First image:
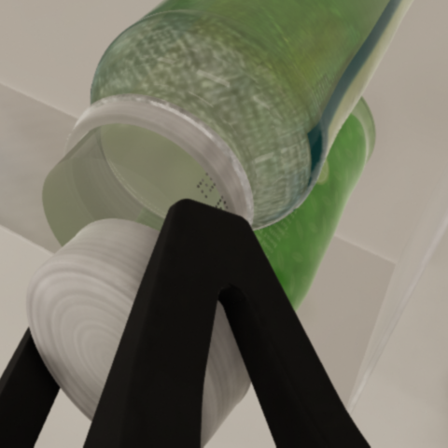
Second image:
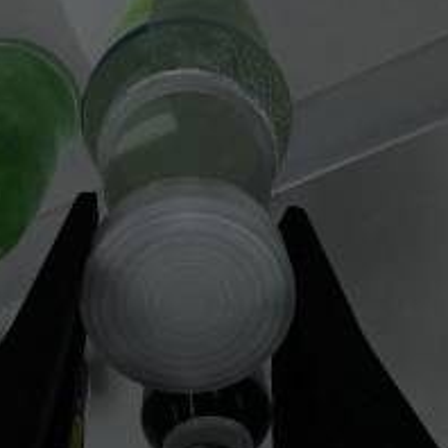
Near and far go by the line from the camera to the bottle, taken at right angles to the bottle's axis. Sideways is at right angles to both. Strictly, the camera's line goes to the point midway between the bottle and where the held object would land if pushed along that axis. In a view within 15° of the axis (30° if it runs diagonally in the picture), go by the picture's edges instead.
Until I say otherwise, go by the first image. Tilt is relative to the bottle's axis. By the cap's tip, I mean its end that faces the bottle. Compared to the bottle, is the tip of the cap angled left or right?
Right.

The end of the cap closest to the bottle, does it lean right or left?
It leans right.

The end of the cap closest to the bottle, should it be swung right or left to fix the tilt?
It should be swung left.

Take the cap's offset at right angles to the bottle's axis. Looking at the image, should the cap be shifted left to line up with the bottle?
Yes

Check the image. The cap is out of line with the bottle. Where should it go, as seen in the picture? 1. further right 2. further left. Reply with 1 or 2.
2

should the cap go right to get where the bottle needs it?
no

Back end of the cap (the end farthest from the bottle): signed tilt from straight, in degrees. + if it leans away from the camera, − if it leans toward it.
-2°

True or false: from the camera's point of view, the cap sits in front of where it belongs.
False

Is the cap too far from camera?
Yes
